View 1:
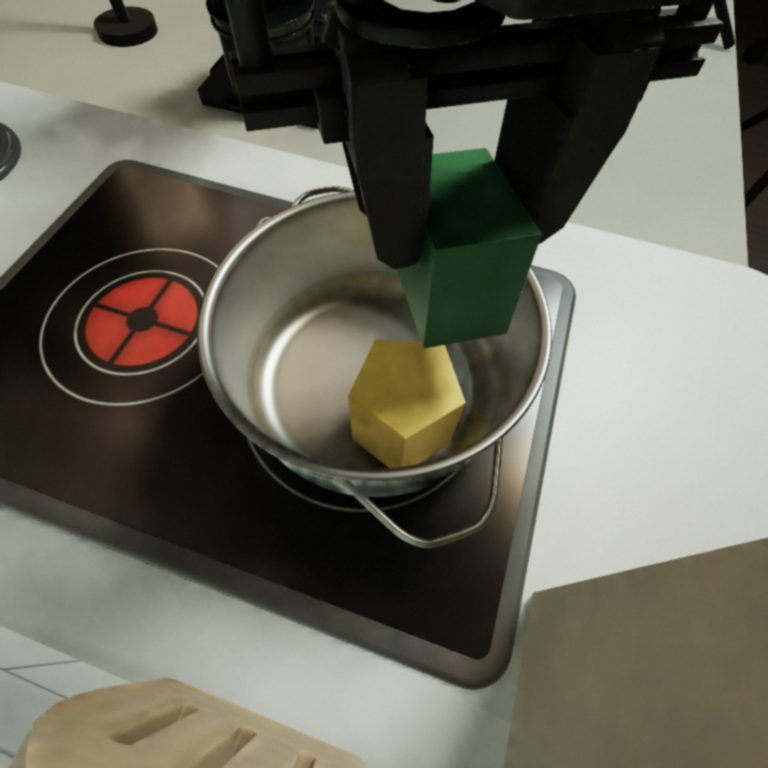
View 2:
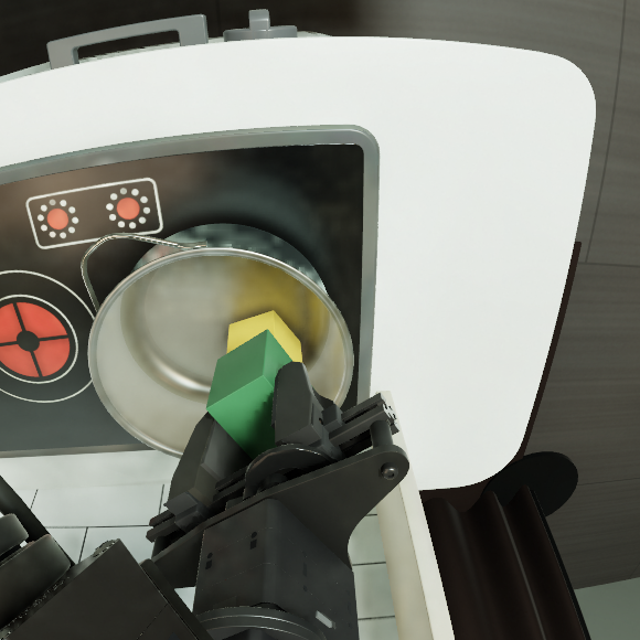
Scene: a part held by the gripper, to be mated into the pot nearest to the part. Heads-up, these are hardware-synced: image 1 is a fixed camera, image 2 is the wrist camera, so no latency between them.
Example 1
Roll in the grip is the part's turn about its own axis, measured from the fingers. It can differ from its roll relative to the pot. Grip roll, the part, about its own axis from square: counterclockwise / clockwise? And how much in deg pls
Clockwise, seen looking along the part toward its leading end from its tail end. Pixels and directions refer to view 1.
clockwise, 2 degrees

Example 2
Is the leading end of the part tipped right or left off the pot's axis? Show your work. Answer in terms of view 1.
Leading end at [446, 295]
30 mm back along its center line: [460, 214]
If it were straight, that would be at [463, 222]
The difference has a component of 3.2 px left
At about 3.81 px/mm, that's 3.2 / 3.81 = 0.8 mm
Its tail end leans asin(0.8 / 30) = 2° that way, so its leading end points right
=> right

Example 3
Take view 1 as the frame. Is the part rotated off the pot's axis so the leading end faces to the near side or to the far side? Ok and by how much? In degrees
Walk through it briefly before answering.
Leading end at [446, 295]
30 mm back along its center line: [460, 214]
If it were straight, that would be at [463, 222]
The difference has a component of 7.9 px to the far side
At about 2.67 px/mm, that's 7.9 / 2.67 = 3.0 mm
Its tail end leans asin(3.0 / 30) = 6° that way, so its leading end points to the near side
=> near side, 6 degrees

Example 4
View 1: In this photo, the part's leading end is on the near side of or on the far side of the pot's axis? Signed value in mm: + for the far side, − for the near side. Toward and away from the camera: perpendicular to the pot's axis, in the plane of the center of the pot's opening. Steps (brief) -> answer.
View 1: leading end at [446, 295], pot at [375, 309]
View 2: leading end at [269, 377], pot at [219, 372]
Let g be the gap along the axis, d the offset away from view 1's camera, and s the offset to the right in view 1
s ≈ 22.9 mm
In view 1 it looks 4.6 mm out along the axis: 0.61 g + 0.79 d - 0.09 s = 4.6
In view 2 it looks 0.1 mm out along the axis: 0.59 g - 0.74 d - 0.32 s = 0.1
Solving: g = 11.8 mm, d = -0.7 mm
=> -0.7

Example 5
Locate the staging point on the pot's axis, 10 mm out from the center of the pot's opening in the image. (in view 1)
[375, 290]

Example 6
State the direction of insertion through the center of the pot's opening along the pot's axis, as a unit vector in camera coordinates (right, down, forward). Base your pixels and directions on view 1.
[-0.02, 0.47, 0.88]

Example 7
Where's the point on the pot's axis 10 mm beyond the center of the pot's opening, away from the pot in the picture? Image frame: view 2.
[217, 385]

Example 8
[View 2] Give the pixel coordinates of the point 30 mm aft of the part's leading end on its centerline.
[265, 418]

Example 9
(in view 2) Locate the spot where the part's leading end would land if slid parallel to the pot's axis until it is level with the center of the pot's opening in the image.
[268, 361]

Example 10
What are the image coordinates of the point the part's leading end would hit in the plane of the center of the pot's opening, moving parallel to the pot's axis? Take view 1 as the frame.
[441, 317]
